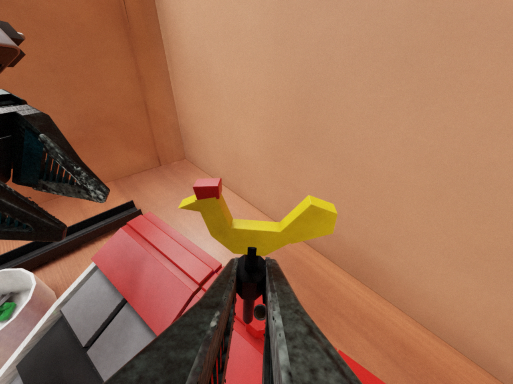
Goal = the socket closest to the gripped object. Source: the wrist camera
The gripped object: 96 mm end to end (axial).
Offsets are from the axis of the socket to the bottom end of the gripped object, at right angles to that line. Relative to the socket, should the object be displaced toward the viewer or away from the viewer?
Away from the viewer
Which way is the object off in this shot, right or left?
It's off to the left.
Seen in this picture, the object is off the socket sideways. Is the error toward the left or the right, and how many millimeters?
Toward the left, 7.6 mm
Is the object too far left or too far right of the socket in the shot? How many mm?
Left, 7.6 mm
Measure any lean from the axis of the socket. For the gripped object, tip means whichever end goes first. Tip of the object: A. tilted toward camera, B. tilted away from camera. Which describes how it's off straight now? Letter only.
A
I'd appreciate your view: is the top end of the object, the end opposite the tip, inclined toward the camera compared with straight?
No
